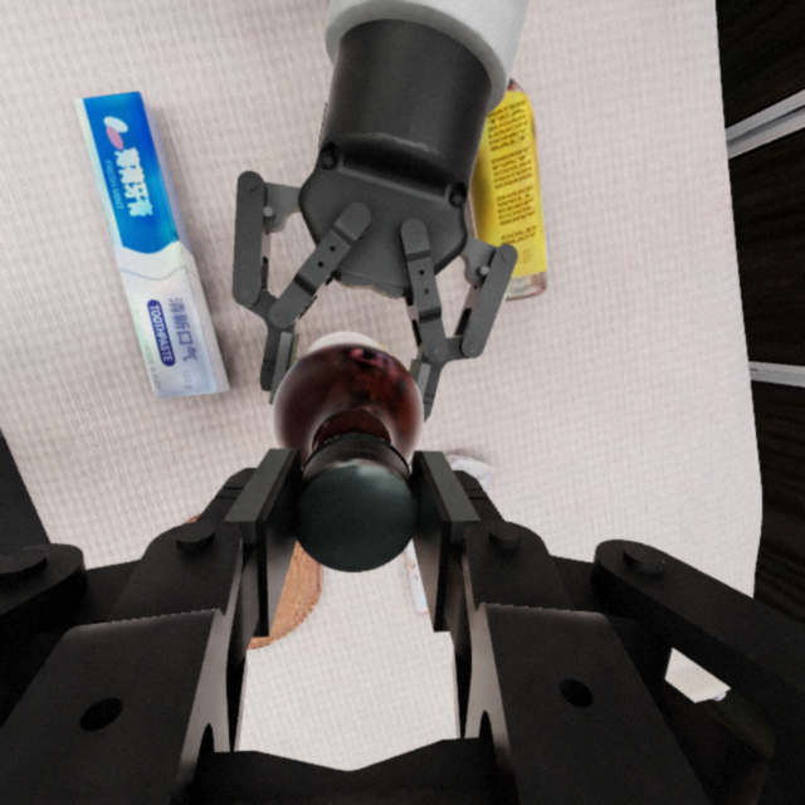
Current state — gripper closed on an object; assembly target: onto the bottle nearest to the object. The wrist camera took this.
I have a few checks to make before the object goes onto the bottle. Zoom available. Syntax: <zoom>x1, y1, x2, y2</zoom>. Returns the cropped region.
<zoom>240, 380, 470, 610</zoom>
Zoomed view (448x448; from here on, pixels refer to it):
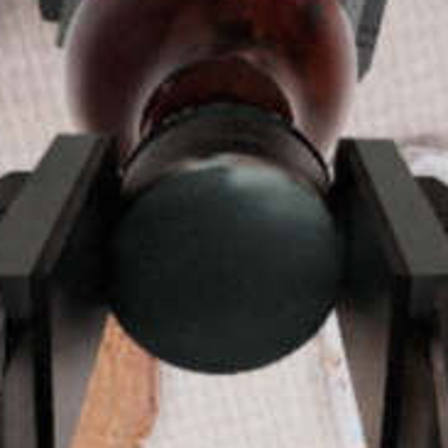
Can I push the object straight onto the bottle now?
No. Swing the object's tail end 5.7° closer to the camera, pivoting on its leading end. Shift the object 3.6 mm closer to the camera. Then slide it straight on.
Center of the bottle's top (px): x=220, y=159
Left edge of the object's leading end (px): x=115, y=212
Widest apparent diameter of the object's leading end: 218 px
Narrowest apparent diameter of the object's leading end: 196 px
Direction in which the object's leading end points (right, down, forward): [-0.10, -0.28, 0.96]
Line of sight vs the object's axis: 27.1°
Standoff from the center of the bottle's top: 9.1 mm
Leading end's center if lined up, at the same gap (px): x=221, y=180
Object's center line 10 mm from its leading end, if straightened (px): x=227, y=234
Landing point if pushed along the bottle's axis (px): x=224, y=182
